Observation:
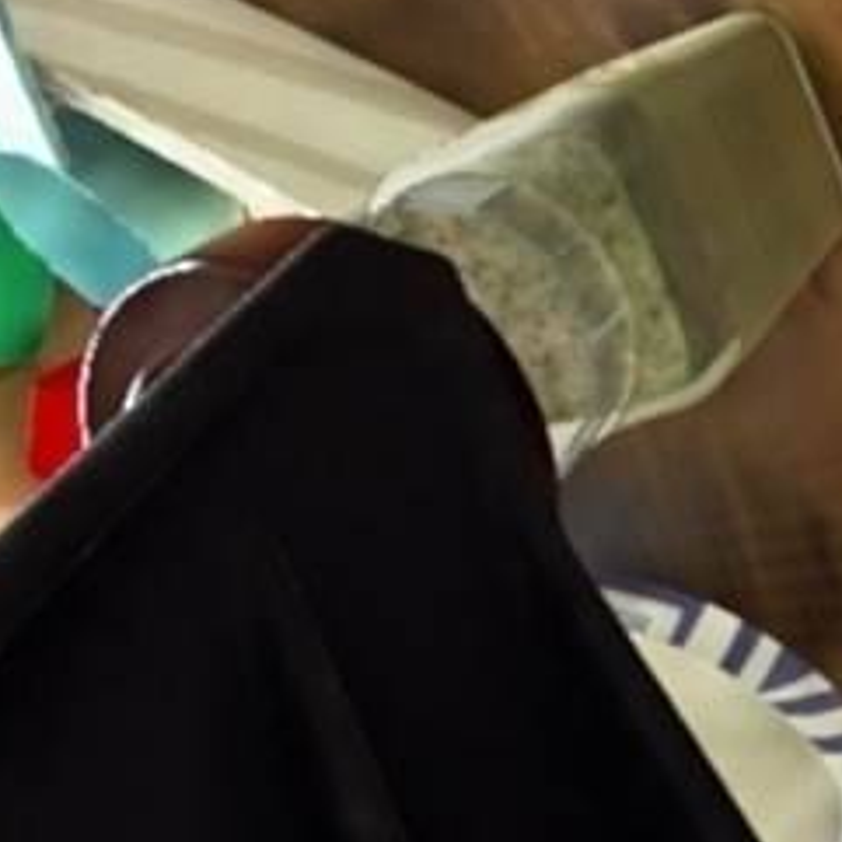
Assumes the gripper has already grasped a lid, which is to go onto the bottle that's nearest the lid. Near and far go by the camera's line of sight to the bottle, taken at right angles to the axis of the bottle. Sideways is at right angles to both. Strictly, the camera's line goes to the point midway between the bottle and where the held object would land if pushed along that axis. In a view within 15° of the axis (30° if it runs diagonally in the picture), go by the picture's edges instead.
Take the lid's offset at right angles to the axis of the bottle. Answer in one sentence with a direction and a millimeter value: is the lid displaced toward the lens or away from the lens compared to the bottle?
It is displaced 9.9 mm toward the lens.

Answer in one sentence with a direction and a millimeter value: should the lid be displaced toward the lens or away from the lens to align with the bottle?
It should be displaced 9.9 mm away from the lens.

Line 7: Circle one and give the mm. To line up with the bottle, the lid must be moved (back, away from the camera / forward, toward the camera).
Back, away from the camera, 9.9 mm
